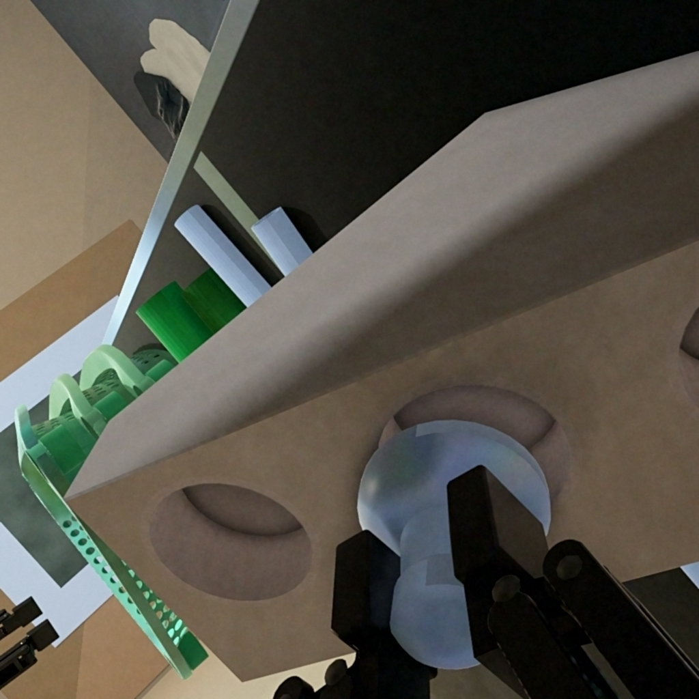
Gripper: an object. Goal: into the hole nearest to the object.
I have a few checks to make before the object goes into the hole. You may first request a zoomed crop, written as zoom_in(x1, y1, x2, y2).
zoom_in(289, 289, 699, 699)
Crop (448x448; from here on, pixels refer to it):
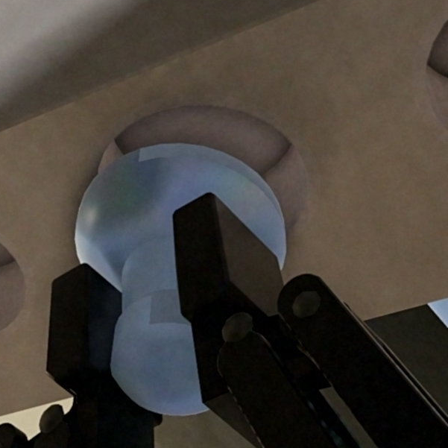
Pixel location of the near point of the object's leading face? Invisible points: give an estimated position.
(181, 143)
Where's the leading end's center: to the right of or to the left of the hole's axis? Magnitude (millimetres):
3 mm left
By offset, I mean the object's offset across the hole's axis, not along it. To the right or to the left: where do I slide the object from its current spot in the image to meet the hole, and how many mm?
To the right, 3 mm
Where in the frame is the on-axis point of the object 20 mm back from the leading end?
(175, 311)
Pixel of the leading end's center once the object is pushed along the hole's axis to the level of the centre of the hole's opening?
(180, 211)
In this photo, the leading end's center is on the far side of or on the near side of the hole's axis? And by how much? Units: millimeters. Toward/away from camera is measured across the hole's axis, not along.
6 mm to the far side
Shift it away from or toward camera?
Toward
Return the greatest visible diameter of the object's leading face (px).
207
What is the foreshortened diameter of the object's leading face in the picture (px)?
165
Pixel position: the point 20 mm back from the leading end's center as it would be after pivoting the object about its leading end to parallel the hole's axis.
(175, 322)
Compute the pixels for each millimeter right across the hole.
5.9
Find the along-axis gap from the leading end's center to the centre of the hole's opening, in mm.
5
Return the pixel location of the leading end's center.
(179, 230)
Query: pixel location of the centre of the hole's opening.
(200, 188)
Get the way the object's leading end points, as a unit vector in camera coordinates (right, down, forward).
[0.14, -0.45, 0.88]
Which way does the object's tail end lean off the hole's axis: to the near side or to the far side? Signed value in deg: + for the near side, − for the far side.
7
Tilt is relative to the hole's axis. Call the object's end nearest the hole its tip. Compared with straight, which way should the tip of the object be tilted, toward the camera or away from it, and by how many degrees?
Toward the camera, 7°
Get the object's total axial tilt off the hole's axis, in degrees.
7
